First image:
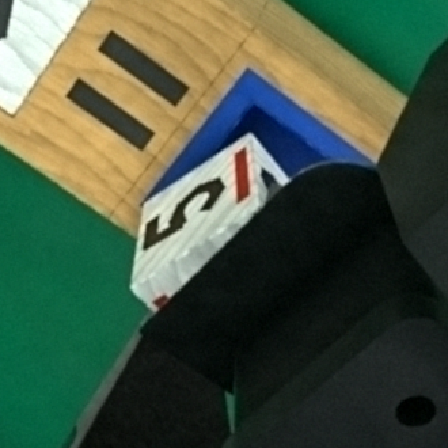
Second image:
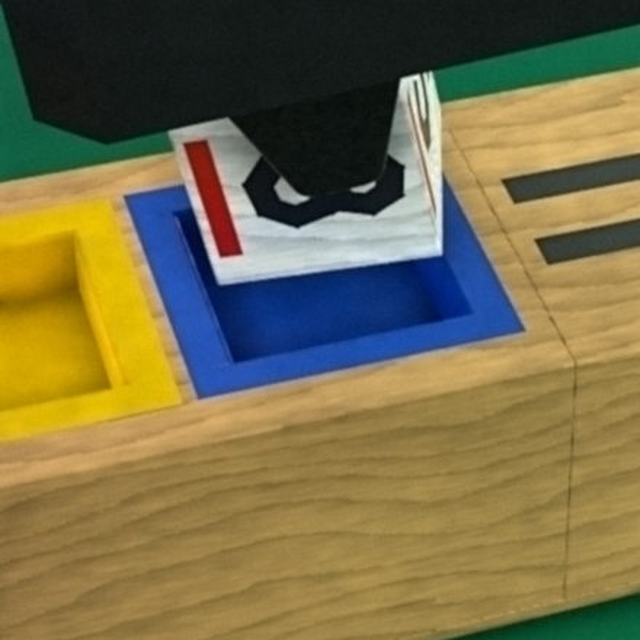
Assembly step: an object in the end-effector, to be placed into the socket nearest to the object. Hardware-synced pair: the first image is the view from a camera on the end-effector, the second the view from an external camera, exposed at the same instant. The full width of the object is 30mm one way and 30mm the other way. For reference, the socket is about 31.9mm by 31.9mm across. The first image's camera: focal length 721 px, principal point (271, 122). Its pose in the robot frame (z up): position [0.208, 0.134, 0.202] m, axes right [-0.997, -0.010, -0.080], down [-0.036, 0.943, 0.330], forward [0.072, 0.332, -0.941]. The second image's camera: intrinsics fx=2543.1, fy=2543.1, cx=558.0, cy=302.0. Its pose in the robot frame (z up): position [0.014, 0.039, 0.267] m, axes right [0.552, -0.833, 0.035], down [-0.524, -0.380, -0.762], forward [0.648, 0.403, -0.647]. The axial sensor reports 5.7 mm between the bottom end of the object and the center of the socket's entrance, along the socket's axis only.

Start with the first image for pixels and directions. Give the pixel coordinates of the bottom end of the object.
(235, 213)
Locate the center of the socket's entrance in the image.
(266, 193)
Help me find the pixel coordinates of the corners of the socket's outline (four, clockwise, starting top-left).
(252, 101), (364, 184), (280, 278), (172, 202)
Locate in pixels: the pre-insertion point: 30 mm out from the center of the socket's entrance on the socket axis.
(253, 258)
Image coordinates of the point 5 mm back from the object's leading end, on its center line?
(236, 225)
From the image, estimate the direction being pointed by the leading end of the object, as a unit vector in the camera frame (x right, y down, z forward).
[-0.07, -0.44, 0.90]
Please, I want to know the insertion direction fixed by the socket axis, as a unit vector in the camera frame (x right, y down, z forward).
[0.08, -0.33, 0.94]
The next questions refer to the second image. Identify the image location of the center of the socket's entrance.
(319, 261)
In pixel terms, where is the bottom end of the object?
(332, 196)
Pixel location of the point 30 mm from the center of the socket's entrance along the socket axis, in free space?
(313, 79)
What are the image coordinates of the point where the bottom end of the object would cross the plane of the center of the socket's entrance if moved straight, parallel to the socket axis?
(333, 229)
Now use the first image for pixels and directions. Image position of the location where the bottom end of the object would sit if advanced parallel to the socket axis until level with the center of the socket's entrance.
(238, 202)
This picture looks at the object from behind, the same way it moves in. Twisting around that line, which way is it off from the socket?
Clockwise.
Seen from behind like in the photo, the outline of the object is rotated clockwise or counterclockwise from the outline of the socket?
clockwise
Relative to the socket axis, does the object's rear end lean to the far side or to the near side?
far side
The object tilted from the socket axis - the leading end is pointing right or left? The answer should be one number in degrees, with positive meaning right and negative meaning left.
-10
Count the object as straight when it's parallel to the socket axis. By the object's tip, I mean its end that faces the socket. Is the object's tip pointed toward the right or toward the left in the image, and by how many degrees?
Toward the left, 10°
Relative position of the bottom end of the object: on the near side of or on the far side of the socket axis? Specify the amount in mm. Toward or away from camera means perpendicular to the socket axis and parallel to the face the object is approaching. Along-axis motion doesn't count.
far side, 4.0 mm
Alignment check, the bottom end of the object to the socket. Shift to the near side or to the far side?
near side
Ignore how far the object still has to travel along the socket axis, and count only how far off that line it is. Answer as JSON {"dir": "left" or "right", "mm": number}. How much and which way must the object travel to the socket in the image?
{"dir": "right", "mm": 5.9}
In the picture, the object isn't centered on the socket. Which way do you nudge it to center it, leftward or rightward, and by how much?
Rightward, 5.9 mm
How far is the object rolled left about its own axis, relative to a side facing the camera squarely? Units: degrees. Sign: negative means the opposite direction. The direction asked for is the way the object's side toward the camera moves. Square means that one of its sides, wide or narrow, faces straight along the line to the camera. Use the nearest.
34
